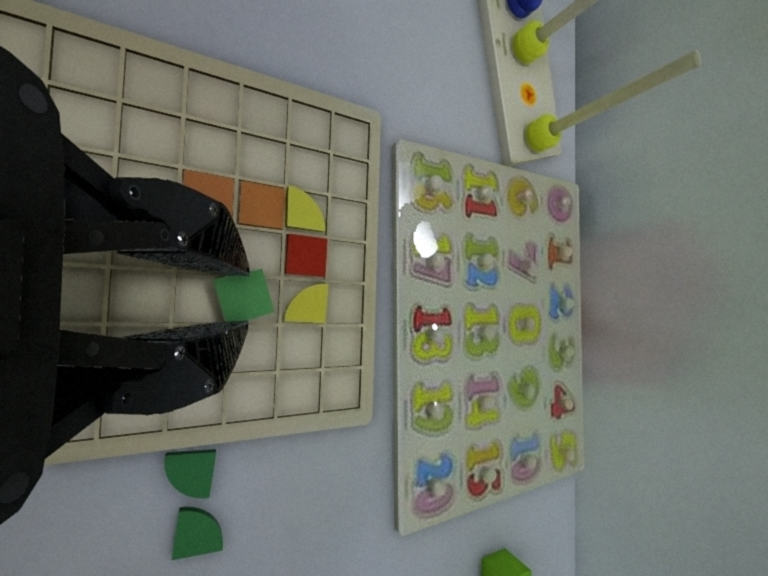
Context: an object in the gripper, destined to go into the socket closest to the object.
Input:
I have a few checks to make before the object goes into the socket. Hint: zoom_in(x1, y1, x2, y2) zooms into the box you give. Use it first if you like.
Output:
zoom_in(130, 240, 290, 400)
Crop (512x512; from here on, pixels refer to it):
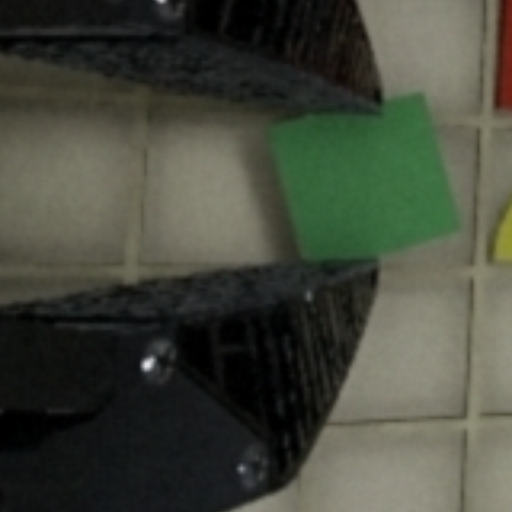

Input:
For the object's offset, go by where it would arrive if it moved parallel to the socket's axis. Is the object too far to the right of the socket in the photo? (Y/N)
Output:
N

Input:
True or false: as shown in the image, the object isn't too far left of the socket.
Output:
False

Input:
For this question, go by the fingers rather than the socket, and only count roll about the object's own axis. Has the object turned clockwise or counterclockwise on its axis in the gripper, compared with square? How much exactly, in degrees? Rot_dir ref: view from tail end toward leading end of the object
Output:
counterclockwise, 16°

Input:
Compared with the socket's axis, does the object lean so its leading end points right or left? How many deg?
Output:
Hard to tell from this view: somewhere between 28° left and 1° right. I'd look again from closer, or from another side.

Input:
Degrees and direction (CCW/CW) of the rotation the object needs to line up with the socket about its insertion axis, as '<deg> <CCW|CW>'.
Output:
18 CW

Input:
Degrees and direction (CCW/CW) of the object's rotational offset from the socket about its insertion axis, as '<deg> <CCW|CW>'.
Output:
18 CCW

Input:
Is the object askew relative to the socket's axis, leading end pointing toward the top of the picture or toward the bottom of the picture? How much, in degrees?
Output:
Can't tell exactly from this view: probably between 23° up and 8° down. A closer look or another angle would help.

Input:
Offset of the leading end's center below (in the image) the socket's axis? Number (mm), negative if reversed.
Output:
-2

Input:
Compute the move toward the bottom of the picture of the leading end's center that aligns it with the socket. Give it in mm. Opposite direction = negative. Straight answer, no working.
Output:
+2

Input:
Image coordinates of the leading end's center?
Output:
(363, 181)

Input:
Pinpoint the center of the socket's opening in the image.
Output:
(404, 194)

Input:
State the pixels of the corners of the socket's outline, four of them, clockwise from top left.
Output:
(330, 117), (481, 126), (474, 267), (322, 266)

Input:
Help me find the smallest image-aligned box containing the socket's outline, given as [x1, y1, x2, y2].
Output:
[322, 117, 481, 267]

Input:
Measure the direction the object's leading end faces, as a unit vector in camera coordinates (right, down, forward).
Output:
[-0.55, 0.04, 0.83]

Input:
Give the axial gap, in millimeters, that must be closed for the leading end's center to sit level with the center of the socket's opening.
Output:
Unclear from nearly end-on: roughly 8 to 32 mm. A side view would help.

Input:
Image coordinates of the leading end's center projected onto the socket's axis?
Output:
(415, 194)

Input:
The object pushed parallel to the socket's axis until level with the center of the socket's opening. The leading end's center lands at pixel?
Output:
(356, 181)
